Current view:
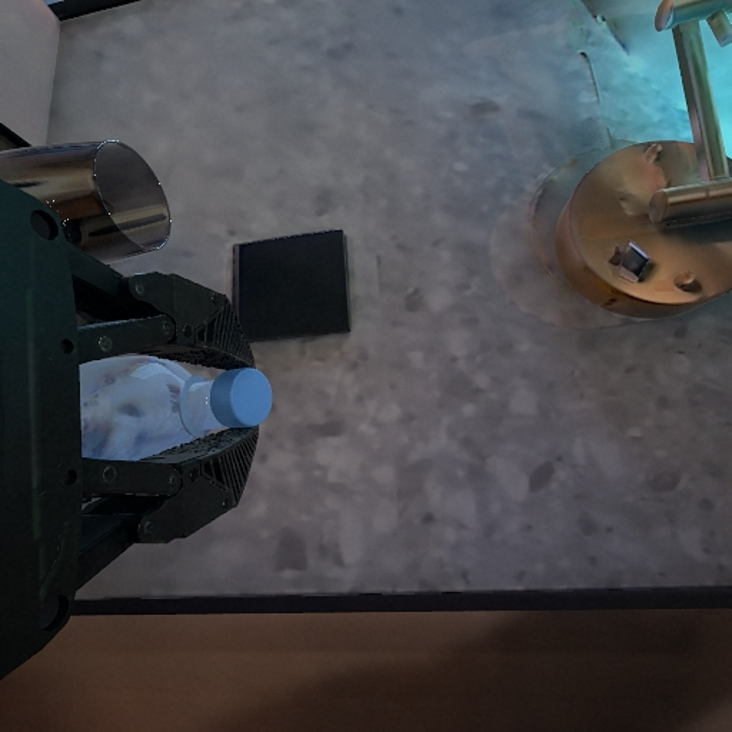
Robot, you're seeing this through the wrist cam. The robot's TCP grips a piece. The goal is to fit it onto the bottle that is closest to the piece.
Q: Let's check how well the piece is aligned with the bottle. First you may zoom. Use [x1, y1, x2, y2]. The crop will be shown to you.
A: [170, 310, 320, 460]
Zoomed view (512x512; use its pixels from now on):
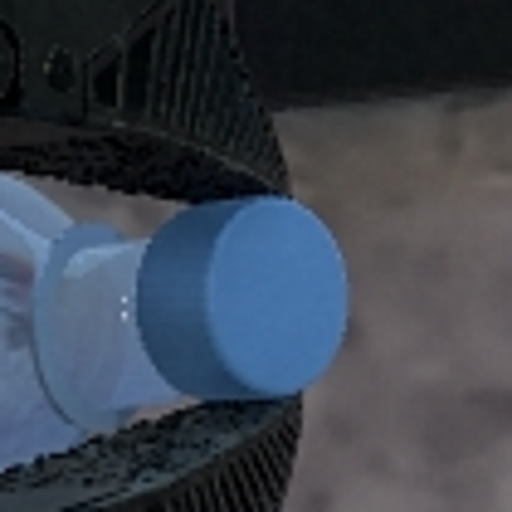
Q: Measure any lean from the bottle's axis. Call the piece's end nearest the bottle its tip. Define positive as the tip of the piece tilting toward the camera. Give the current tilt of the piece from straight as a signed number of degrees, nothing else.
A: -18
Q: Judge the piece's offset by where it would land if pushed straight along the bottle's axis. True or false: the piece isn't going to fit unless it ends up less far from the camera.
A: True
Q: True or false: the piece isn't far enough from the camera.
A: False
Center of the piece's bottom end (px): [215, 301]
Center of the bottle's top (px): [165, 320]
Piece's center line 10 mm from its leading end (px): [264, 297]
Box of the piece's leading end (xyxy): [133, 203, 285, 401]
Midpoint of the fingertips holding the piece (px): [261, 297]
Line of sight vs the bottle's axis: 60°
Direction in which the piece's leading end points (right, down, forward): [-0.89, 0.10, 0.44]
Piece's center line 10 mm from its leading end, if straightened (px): [276, 295]
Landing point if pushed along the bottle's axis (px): [172, 305]
